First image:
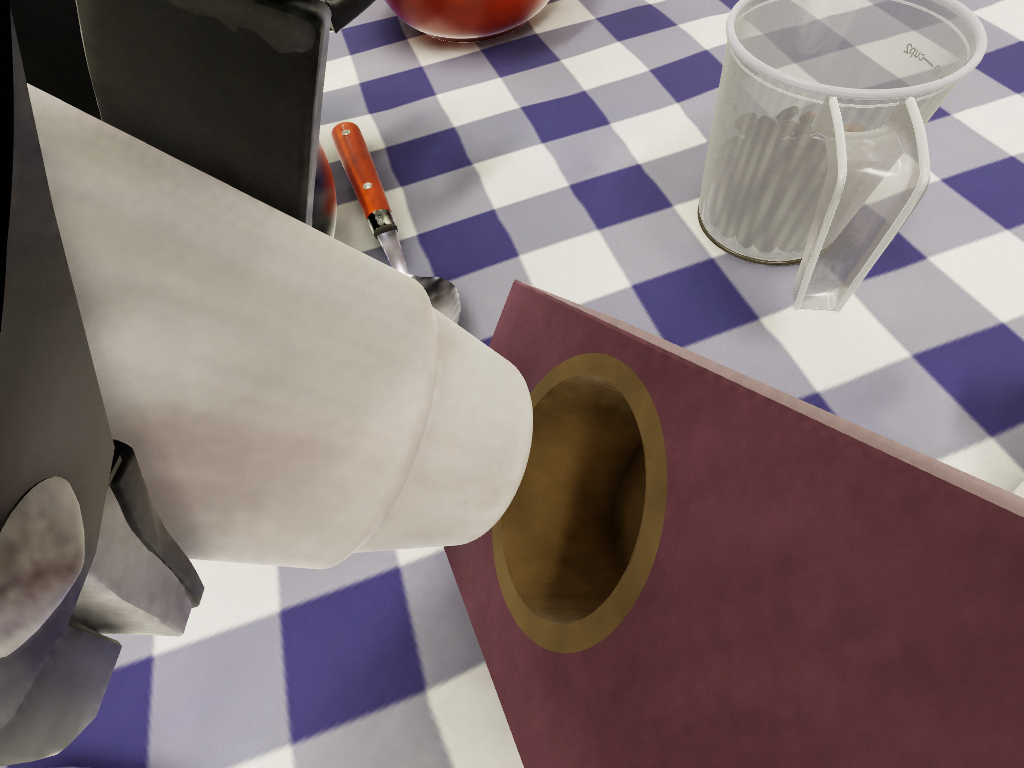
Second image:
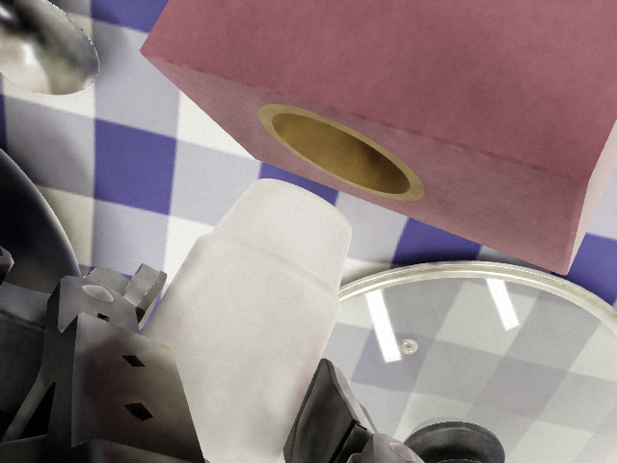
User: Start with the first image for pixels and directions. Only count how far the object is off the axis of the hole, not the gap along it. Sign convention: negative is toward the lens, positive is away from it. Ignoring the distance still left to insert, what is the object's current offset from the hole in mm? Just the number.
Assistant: -1

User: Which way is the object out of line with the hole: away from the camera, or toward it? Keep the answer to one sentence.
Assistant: It is out of line toward the camera.

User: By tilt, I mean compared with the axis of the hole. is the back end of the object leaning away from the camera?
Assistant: no

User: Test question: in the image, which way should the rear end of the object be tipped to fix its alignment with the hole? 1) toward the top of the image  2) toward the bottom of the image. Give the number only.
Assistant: 2

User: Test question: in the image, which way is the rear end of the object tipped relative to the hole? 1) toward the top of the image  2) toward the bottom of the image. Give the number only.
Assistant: 1

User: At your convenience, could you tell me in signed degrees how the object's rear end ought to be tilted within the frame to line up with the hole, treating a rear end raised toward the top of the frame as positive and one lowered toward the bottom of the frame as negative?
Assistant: -3°

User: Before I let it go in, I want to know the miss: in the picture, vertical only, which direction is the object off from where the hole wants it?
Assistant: Up

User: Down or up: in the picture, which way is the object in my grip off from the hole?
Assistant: up

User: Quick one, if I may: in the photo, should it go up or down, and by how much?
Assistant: Down, 4 mm
